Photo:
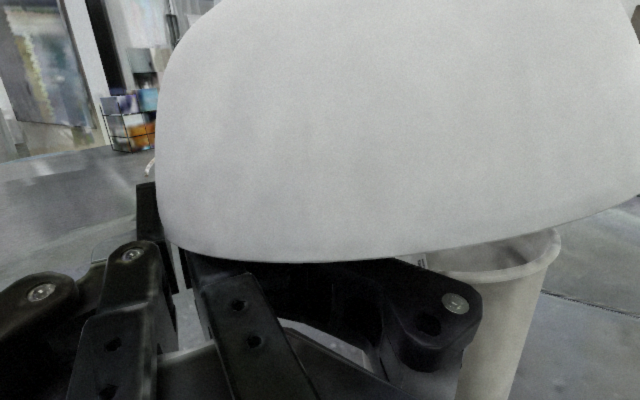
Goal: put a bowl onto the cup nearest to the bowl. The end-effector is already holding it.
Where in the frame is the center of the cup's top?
[441, 220]
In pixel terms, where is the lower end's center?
[377, 170]
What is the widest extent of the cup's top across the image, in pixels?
219 px
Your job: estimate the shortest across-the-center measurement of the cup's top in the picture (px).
86 px
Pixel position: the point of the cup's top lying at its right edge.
[555, 224]
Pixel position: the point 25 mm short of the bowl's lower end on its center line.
[369, 110]
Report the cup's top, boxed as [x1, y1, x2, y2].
[341, 187, 560, 275]
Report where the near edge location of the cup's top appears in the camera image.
[450, 275]
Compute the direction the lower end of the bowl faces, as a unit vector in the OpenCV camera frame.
[0.18, 0.95, 0.25]
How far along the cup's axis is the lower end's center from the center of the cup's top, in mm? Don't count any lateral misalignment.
26.5 mm
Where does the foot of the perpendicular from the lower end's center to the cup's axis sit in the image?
[444, 163]
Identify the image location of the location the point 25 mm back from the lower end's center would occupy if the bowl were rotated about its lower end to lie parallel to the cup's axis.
[377, 110]
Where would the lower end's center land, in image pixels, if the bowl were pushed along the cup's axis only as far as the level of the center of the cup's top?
[378, 227]
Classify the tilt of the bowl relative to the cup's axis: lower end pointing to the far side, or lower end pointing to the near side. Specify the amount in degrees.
Near side, 4°
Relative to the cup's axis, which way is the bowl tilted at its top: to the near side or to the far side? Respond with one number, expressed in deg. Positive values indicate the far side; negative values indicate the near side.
4
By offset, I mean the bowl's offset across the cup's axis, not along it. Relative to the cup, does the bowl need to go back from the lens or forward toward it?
Back from the lens, 11.1 mm.
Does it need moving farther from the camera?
Yes.
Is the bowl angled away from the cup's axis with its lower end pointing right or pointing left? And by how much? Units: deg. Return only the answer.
Right, 8°
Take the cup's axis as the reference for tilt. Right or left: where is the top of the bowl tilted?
left
